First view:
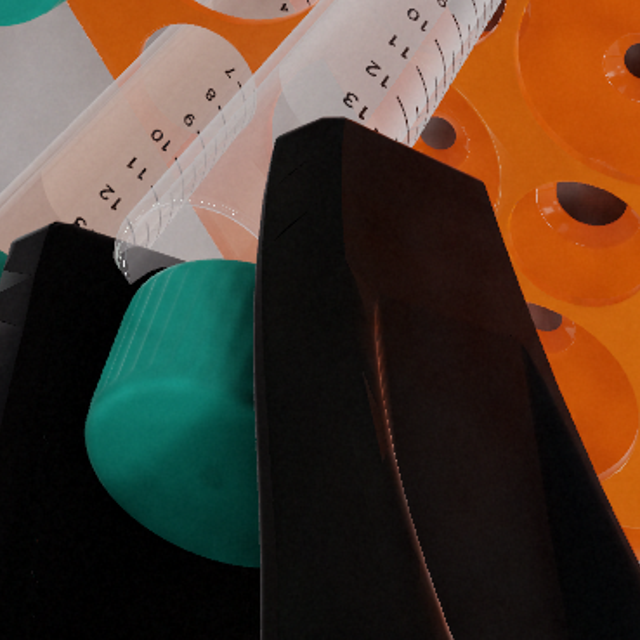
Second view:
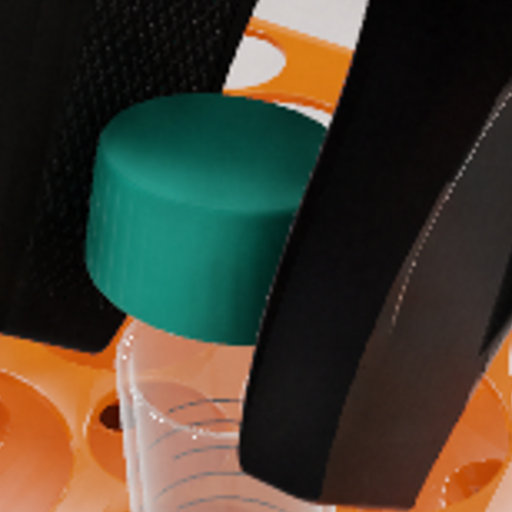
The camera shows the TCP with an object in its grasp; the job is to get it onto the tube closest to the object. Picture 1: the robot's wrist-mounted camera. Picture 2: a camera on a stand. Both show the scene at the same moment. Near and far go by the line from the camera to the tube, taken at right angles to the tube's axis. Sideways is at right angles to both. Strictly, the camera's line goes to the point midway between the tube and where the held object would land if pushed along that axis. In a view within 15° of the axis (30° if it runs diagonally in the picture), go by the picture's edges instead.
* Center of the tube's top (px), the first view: (204,283)
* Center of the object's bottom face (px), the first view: (257,361)
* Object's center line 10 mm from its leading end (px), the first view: (216,465)
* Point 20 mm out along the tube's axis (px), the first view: (83,450)
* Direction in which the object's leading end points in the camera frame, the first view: [0.32, -0.53, 0.78]
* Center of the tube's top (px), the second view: (221,363)
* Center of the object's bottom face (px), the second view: (218,268)
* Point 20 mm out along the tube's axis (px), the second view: (208,162)
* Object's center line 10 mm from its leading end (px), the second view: (224,161)
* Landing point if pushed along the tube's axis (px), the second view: (220,304)
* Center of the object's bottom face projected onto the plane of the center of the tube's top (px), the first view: (275,331)

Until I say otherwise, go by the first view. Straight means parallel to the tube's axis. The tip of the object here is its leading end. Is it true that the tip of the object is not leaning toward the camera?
No

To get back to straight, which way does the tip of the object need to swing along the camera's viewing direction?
Away from the camera

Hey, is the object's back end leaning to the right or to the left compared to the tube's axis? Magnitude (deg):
Right, 9 deg

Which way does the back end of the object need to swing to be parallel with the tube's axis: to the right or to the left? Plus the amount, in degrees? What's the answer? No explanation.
Left, 9 deg
